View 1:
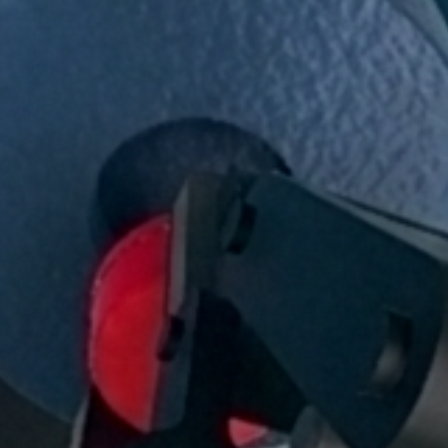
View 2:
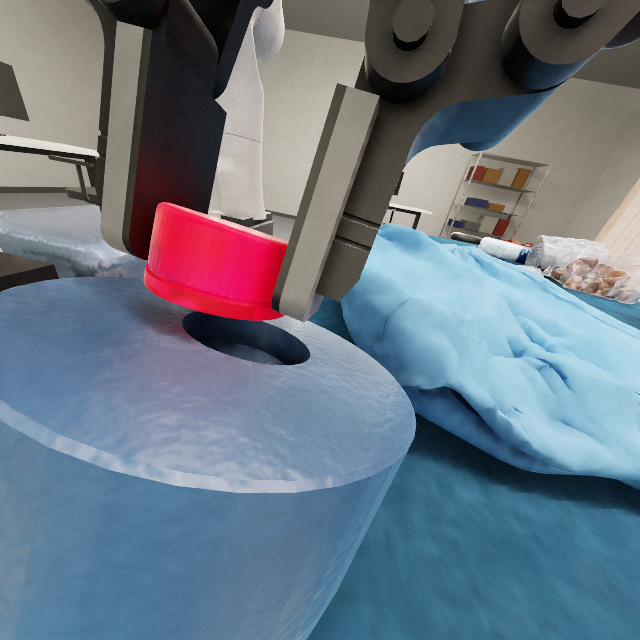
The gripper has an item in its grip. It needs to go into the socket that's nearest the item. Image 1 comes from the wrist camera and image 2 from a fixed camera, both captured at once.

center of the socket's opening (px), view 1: (195, 219)
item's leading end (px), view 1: (200, 302)
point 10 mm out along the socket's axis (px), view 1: (189, 252)
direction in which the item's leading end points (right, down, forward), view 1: [0.05, -0.30, 0.95]
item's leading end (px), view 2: (223, 293)
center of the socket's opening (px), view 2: (251, 334)
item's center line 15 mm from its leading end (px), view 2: (237, 231)
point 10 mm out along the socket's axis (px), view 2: (262, 298)
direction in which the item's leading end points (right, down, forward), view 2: [-0.32, 0.90, 0.28]
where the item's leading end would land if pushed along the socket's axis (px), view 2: (214, 326)
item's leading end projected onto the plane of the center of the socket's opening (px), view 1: (204, 273)
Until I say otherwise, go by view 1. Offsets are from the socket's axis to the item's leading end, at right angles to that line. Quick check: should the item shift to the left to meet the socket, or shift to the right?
It should shift to the left.
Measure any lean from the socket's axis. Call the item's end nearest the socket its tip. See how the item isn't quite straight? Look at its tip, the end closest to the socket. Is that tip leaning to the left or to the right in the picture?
Left
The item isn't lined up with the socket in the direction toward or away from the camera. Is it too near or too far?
Too far
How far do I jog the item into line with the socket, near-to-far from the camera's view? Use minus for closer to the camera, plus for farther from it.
-8.9 mm
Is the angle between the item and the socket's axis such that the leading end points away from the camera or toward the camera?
toward
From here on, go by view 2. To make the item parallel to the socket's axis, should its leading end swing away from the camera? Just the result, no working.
no
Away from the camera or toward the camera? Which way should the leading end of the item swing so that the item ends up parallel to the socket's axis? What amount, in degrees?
toward, 5°
